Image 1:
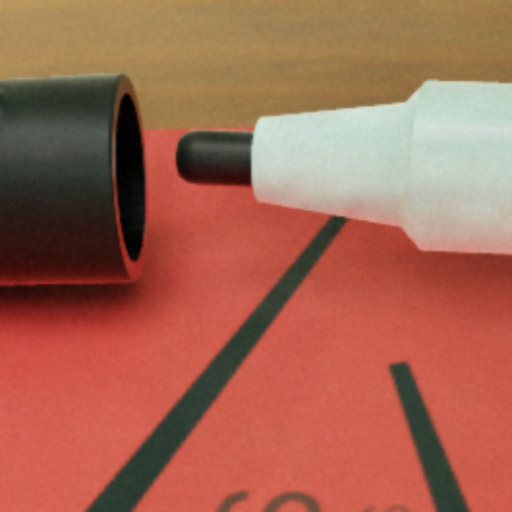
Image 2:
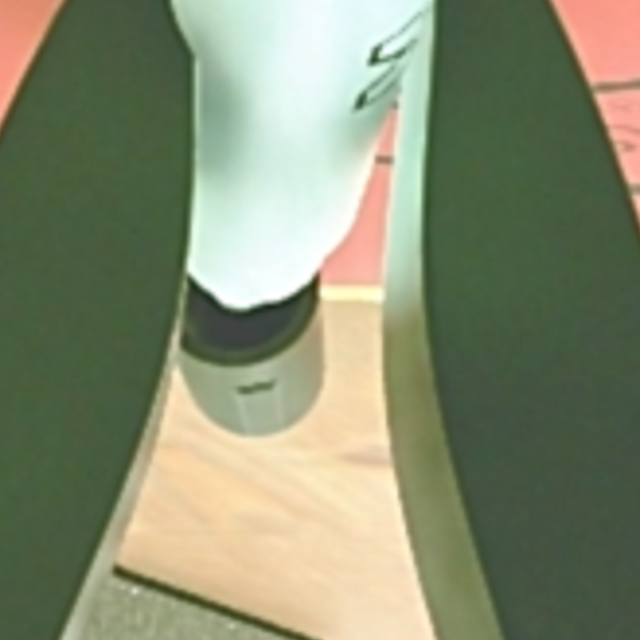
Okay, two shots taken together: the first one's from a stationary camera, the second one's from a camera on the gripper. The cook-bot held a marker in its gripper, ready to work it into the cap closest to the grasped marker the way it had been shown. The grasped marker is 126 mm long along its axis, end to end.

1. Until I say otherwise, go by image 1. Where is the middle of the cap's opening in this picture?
(130, 177)

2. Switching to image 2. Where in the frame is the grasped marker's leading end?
(237, 290)

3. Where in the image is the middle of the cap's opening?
(234, 280)

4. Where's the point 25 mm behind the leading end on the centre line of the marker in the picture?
(256, 197)

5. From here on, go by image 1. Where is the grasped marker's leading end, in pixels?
(179, 156)

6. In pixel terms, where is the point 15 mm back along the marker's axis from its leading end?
(383, 164)

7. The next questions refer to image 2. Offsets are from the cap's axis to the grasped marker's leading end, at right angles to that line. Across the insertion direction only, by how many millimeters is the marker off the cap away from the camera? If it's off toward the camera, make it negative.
-2 mm

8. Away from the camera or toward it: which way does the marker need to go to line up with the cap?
away

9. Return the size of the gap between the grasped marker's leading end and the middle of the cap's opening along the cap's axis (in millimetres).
4

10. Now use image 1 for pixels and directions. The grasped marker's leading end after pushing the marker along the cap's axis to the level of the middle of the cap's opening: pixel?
(126, 158)

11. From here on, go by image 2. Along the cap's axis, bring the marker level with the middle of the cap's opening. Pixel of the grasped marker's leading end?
(240, 302)

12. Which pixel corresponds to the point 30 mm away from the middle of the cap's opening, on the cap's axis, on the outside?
(209, 173)

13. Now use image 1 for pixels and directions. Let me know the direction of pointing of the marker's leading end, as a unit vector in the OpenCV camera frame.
[-0.99, -0.06, 0.16]

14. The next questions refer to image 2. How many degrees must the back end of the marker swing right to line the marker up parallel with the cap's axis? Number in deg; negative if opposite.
-7

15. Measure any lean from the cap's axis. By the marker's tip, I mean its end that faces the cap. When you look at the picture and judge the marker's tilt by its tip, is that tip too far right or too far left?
The tip is too far left.
